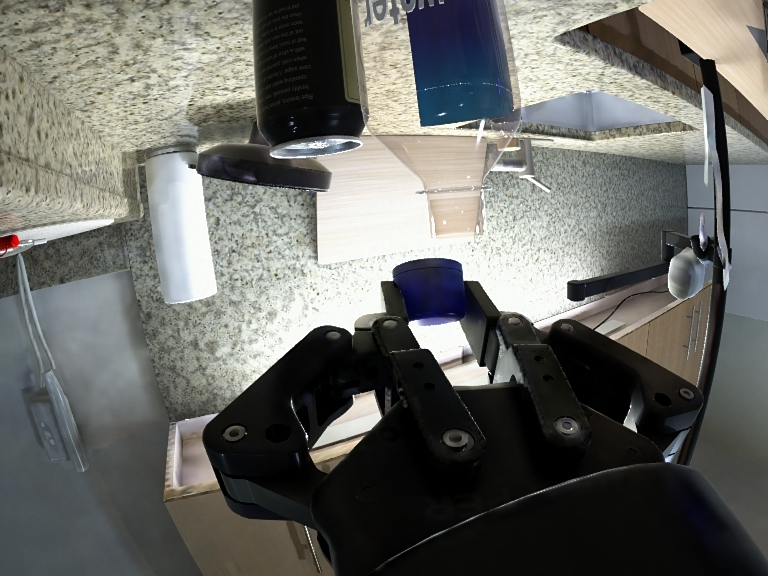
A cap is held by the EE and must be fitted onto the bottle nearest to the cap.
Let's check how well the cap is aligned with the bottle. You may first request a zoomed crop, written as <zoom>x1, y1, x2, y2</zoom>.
<zoom>320, 130, 530, 340</zoom>
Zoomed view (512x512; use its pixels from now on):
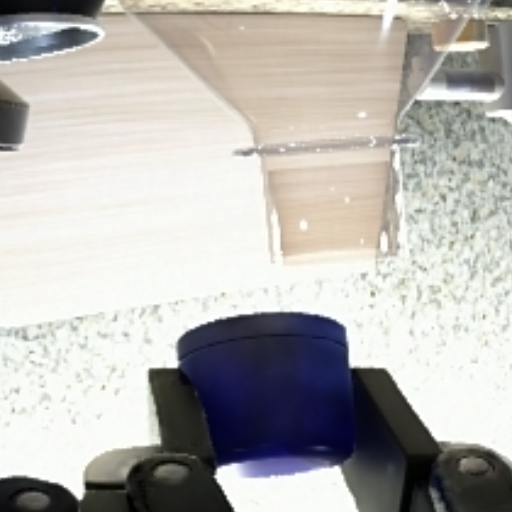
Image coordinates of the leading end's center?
(261, 338)
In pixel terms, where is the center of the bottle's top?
(335, 256)
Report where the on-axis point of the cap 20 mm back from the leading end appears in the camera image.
(270, 449)
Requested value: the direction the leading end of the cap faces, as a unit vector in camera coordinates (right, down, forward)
[-0.05, -0.97, 0.25]
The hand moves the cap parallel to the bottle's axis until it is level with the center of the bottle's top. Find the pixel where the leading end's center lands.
(255, 262)
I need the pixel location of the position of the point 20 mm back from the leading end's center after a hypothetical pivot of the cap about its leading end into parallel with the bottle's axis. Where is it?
(269, 446)
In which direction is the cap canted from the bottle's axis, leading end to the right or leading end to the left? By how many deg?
left, 1 degree
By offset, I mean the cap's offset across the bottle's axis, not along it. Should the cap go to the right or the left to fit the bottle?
It should go to the right.
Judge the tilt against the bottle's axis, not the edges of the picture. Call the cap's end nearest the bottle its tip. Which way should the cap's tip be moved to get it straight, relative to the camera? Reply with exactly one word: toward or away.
toward
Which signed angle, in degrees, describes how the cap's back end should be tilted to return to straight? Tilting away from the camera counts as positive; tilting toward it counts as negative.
+26°
